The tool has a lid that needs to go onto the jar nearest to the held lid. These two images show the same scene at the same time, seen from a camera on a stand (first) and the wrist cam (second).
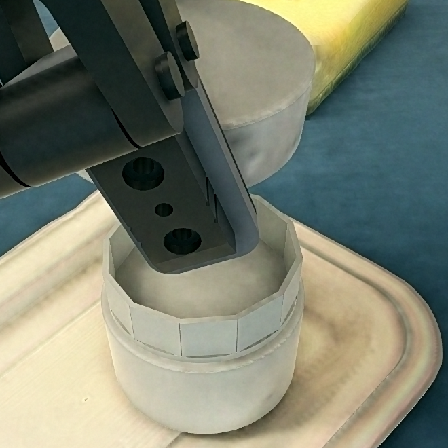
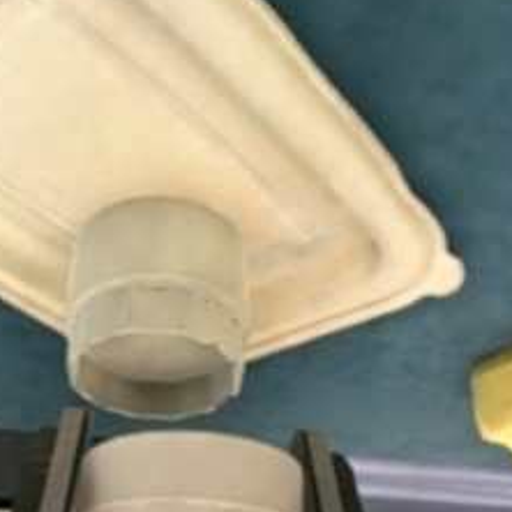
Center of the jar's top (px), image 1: x=199, y=247
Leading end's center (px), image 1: x=173, y=121
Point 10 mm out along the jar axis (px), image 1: x=198, y=215
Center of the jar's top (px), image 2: x=154, y=378
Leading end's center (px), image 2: x=192, y=470
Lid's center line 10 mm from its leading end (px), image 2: x=190, y=509
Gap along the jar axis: 27.7 mm
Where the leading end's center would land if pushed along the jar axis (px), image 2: x=194, y=372
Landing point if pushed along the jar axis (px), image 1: x=179, y=219
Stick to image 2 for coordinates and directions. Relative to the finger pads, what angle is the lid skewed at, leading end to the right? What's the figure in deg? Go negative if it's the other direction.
0
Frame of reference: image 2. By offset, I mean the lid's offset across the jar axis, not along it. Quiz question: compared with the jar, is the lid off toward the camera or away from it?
Toward it
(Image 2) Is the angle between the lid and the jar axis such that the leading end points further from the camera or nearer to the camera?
Nearer
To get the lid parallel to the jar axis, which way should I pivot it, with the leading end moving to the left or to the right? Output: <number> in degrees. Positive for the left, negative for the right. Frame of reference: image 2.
1
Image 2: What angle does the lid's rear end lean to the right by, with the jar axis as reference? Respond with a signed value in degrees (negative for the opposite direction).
-1
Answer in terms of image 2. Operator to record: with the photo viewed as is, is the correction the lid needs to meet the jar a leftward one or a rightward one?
Leftward
